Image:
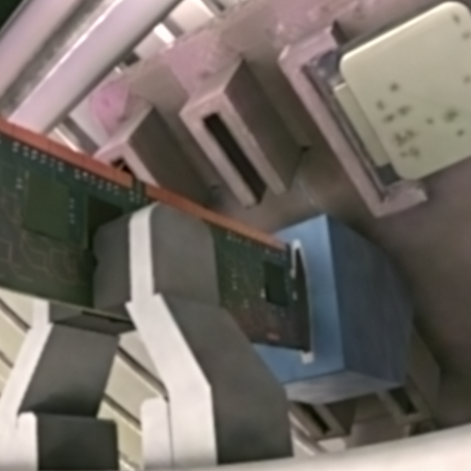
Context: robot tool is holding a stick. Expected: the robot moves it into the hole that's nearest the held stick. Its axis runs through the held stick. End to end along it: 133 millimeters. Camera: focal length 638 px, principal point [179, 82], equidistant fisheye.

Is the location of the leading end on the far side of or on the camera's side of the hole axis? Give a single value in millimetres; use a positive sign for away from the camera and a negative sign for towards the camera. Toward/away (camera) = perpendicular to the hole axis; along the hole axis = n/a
0.1

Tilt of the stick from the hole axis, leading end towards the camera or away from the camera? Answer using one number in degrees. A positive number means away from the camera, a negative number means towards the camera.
2.5
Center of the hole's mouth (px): [302, 299]
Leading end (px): [295, 296]
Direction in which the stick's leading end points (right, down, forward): [0.65, 0.40, 0.64]
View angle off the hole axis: 34.0 degrees
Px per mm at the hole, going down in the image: 3.6
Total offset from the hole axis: 0.1 mm
